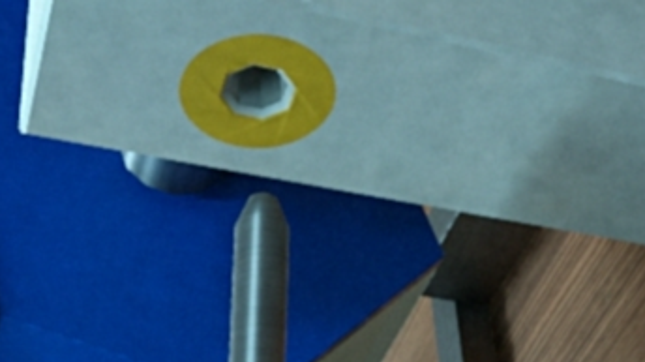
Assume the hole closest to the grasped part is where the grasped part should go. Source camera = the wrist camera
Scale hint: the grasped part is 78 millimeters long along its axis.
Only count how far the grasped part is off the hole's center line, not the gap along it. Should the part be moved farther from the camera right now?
Yes
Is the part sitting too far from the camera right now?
No
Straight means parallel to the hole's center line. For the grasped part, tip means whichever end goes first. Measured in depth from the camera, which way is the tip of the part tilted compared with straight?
Toward the camera
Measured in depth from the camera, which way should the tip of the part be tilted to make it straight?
Away from the camera
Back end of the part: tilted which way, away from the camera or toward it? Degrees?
Away from the camera, 15°
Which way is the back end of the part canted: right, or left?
It's canted left.
